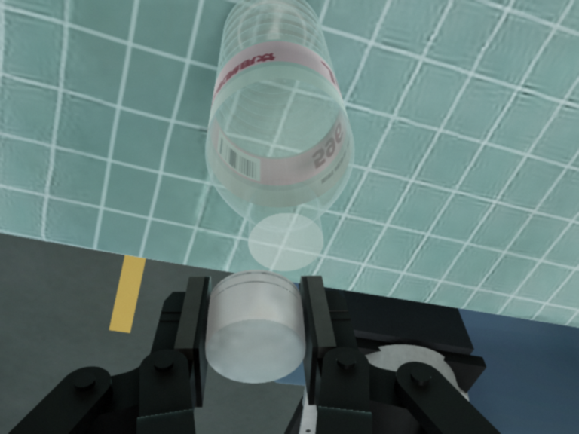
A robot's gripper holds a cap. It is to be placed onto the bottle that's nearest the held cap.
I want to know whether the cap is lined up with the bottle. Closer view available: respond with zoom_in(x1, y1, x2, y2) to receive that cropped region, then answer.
zoom_in(150, 160, 380, 390)
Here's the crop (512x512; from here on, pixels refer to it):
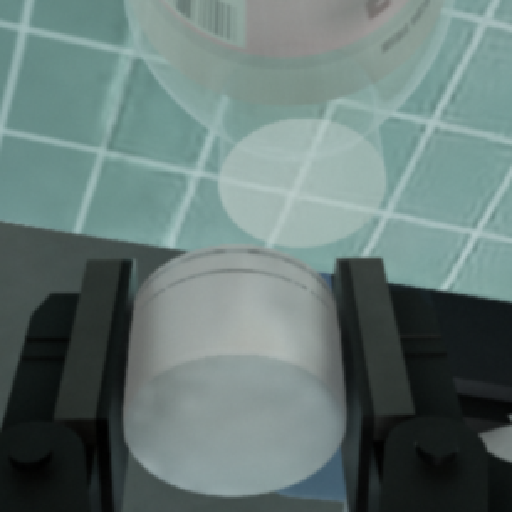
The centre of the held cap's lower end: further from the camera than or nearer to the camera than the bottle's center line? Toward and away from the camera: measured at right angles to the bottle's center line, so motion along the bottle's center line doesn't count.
Further
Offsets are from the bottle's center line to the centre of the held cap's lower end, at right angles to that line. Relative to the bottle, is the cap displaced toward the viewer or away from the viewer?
Away from the viewer
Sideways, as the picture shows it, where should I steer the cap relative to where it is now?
Further right
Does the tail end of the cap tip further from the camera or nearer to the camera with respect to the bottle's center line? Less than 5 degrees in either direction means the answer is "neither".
neither
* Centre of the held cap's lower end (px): (235, 319)
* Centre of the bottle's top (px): (302, 185)
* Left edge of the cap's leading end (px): (132, 322)
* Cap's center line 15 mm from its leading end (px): (235, 397)
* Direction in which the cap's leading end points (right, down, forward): [-0.05, -0.60, 0.80]
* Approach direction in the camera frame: [-0.05, -0.60, 0.80]
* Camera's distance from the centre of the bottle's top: 18.7 cm
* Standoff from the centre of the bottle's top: 16.7 mm
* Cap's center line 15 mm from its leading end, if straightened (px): (234, 396)
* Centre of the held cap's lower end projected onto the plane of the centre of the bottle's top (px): (235, 243)
